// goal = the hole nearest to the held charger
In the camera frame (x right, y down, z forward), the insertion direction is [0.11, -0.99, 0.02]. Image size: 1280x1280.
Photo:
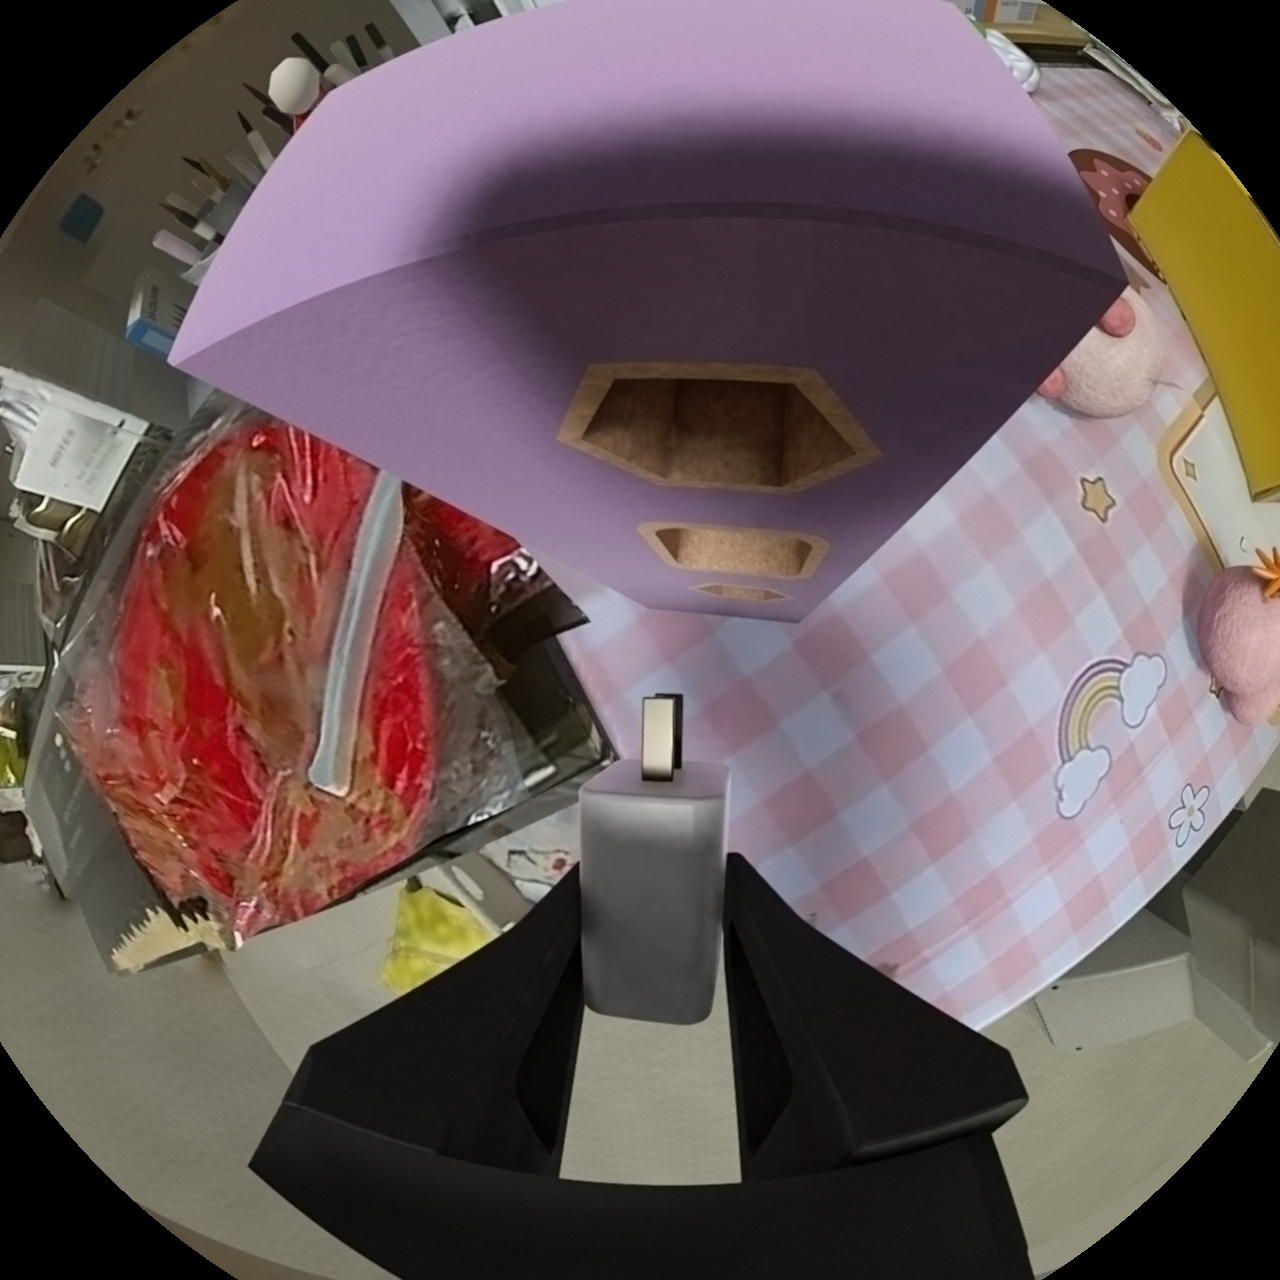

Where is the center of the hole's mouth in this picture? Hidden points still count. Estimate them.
[735, 555]

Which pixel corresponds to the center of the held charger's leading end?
[664, 695]

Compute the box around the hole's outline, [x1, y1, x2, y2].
[649, 526, 816, 577]

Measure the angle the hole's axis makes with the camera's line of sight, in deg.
78 degrees

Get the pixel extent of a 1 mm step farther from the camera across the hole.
1.1

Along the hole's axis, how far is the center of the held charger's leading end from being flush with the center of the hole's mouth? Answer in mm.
29 mm

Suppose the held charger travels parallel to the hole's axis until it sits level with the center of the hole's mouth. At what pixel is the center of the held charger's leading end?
[680, 552]

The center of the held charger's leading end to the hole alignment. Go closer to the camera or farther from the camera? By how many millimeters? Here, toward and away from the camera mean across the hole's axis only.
Closer, 2 mm

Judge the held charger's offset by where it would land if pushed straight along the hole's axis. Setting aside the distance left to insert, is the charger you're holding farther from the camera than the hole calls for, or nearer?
Farther

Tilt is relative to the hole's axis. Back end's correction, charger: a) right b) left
b

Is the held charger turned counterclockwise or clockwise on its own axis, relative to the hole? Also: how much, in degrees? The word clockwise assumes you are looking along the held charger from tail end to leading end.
0 degrees

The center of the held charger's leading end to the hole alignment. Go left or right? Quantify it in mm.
Right, 11 mm

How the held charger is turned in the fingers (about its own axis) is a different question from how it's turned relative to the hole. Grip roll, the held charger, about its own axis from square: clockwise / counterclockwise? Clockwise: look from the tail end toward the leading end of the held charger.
Counterclockwise

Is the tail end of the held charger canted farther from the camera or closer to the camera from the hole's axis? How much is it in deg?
Closer, 1 degree

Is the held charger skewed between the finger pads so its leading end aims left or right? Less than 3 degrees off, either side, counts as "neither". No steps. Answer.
neither
